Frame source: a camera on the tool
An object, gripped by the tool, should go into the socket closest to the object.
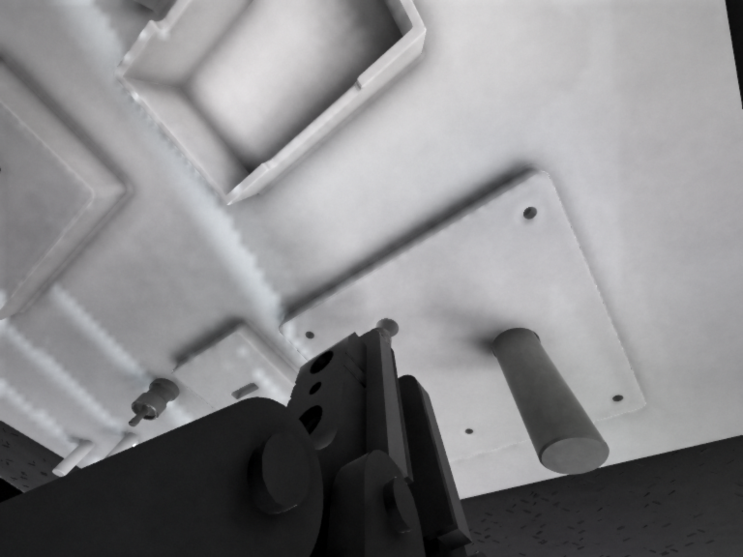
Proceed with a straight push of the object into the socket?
No. Move the object 2.4 mm to the right and 6.4 mm further from the camera. Then push it straight in.
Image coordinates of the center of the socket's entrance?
(386,328)
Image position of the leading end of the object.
(379,337)
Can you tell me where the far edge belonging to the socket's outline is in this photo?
(385,337)
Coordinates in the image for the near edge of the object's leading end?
(380,327)
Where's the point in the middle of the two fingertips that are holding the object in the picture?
(371,394)
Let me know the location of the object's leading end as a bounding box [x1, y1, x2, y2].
[367, 327, 391, 346]
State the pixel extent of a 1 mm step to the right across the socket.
2.6
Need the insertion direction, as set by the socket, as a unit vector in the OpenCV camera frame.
[0.10, -0.45, 0.89]
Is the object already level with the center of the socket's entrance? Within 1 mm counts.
No
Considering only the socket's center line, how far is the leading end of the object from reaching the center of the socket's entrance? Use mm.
13.8 mm
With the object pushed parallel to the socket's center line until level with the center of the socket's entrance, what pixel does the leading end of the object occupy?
(382,314)
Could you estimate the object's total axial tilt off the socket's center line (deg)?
2
